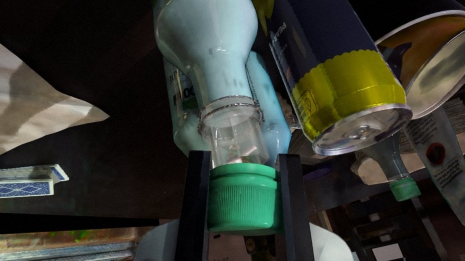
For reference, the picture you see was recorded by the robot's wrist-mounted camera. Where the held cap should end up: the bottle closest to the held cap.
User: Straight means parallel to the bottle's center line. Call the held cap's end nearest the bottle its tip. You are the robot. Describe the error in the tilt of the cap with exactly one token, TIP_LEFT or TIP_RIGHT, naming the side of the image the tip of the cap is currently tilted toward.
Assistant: TIP_RIGHT
